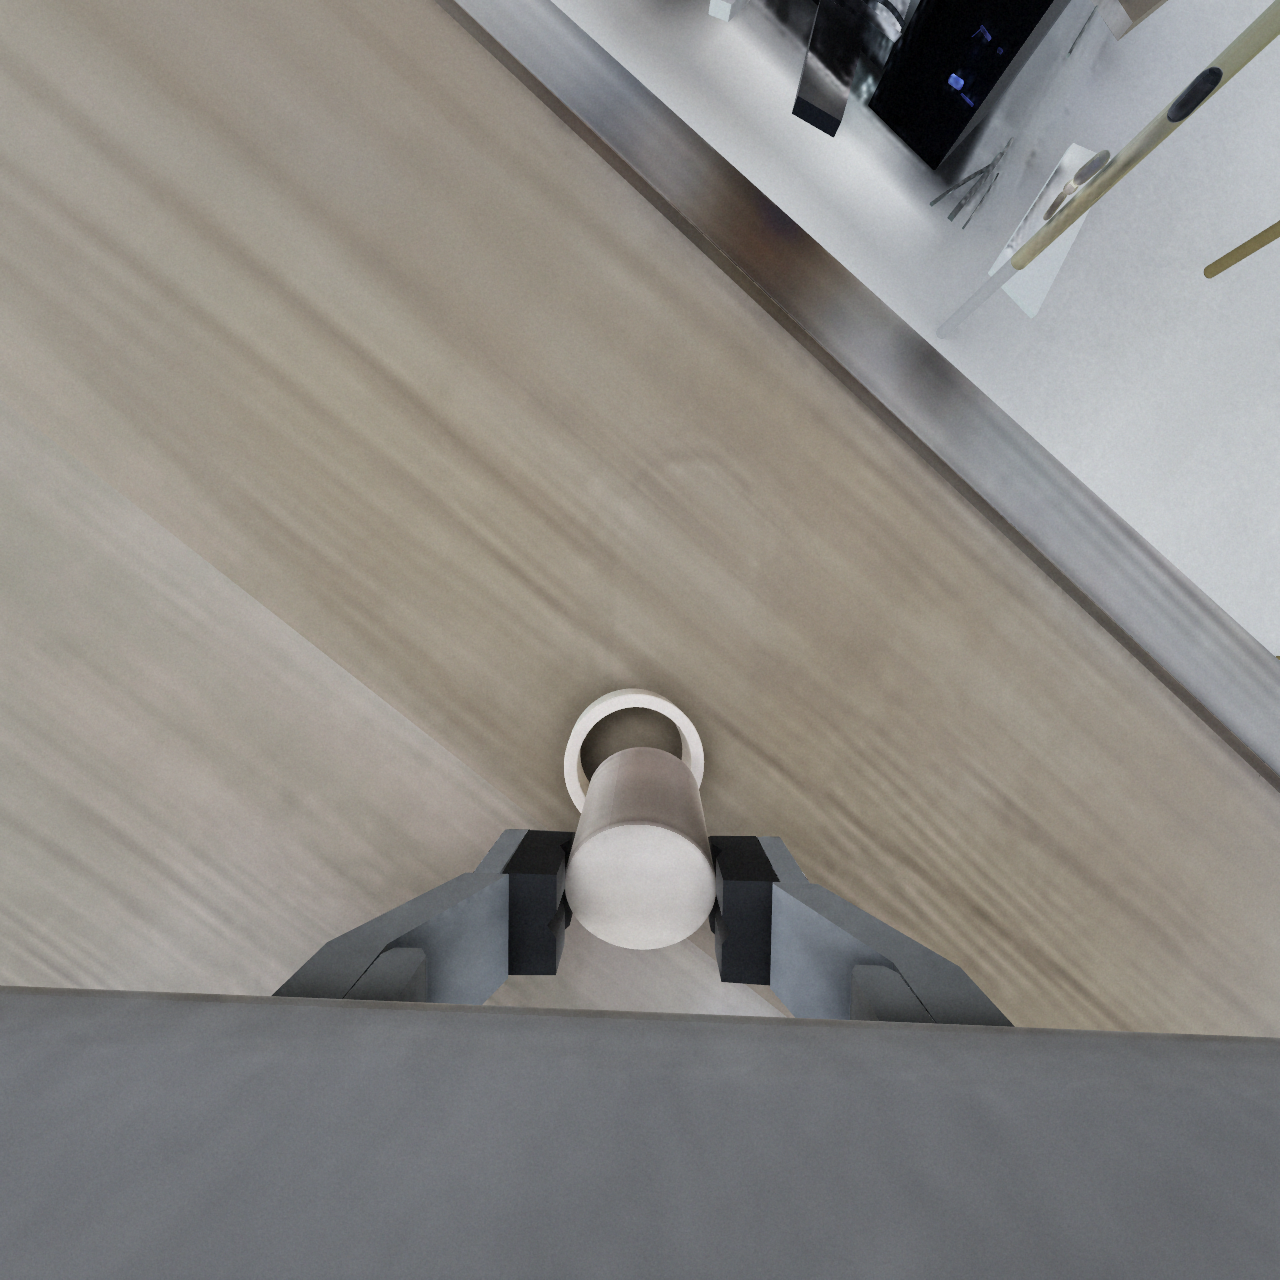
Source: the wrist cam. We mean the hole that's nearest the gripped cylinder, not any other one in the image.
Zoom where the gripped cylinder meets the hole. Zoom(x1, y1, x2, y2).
zoom(470, 620, 790, 940)
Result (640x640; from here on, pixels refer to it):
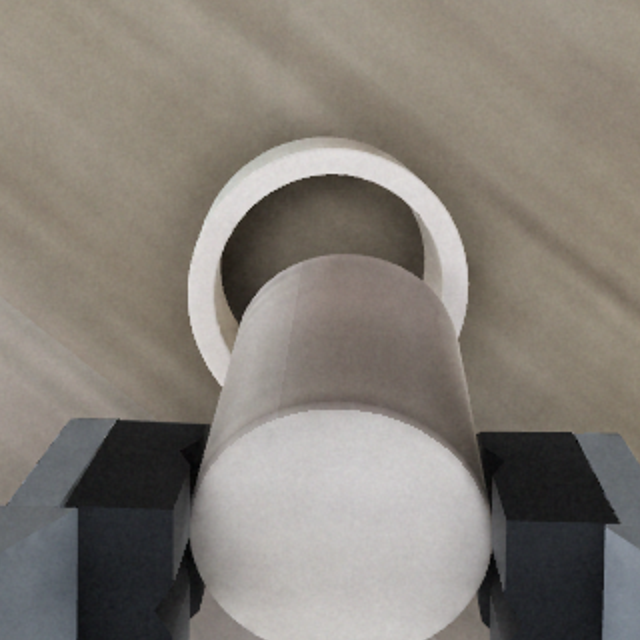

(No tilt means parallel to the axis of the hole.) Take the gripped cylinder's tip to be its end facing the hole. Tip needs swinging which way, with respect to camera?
Away from the camera.

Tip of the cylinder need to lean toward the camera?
No

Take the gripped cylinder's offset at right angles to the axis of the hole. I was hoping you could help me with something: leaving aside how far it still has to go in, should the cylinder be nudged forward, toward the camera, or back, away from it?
forward

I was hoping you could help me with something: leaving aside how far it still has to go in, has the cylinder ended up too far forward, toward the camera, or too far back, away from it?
back

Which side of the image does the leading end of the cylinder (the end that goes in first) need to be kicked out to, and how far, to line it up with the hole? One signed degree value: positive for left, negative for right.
10°

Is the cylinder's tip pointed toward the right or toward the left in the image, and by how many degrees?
Toward the right, 10°

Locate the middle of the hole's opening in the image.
(330, 290)

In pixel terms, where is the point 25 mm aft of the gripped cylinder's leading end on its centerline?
(340, 507)

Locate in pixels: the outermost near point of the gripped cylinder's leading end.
(317, 253)

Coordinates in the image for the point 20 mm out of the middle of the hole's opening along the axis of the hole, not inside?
(344, 344)

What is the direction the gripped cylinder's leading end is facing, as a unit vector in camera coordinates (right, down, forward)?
[0.03, -0.22, 0.97]

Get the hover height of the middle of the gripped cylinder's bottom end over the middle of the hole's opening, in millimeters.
8 mm

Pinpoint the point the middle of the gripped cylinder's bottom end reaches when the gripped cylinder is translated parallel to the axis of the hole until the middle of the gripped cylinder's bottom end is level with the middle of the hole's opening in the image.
(341, 329)

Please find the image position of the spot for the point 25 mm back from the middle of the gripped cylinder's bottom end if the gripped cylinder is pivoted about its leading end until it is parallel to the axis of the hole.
(373, 450)

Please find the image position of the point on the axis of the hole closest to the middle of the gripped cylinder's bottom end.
(335, 310)

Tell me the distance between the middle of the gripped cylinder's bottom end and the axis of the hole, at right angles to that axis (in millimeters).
6 mm
